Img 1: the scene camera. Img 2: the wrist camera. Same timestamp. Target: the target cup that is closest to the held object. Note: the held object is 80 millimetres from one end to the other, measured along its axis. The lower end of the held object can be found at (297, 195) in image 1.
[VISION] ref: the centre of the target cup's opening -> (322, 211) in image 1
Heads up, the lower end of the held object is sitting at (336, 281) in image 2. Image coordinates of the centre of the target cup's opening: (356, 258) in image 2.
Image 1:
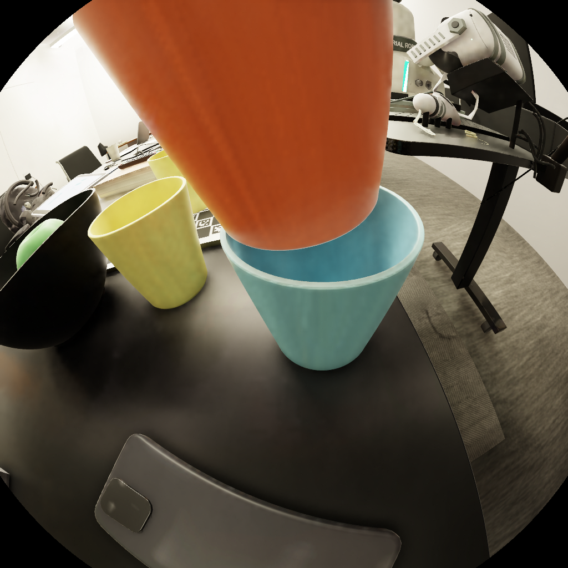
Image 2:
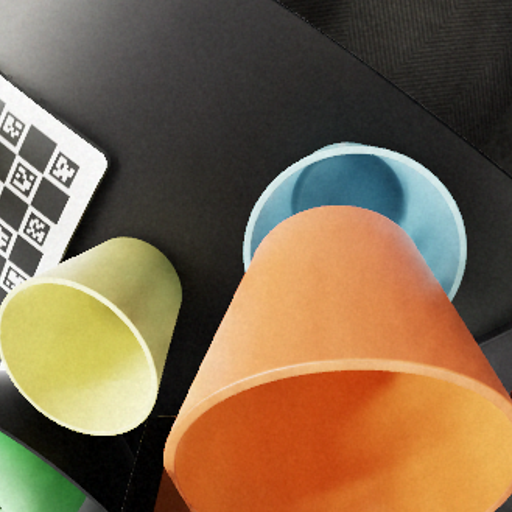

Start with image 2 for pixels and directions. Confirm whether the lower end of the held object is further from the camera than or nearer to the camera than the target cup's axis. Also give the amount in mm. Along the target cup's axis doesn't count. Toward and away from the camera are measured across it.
Further, 4.7 mm
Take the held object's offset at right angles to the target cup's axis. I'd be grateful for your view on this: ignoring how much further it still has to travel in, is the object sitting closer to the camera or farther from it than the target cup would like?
farther
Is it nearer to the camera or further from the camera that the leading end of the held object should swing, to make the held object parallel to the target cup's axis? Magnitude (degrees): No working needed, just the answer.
Further, 10.1°
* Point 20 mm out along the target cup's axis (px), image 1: (319, 161)
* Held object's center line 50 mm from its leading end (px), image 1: (258, 58)
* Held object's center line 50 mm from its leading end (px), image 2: (343, 390)
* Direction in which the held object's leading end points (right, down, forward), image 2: [-0.07, -0.44, 0.90]
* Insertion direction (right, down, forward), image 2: [-0.06, -0.27, 0.96]
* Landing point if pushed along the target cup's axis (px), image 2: (336, 273)
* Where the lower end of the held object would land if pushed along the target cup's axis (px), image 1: (298, 211)
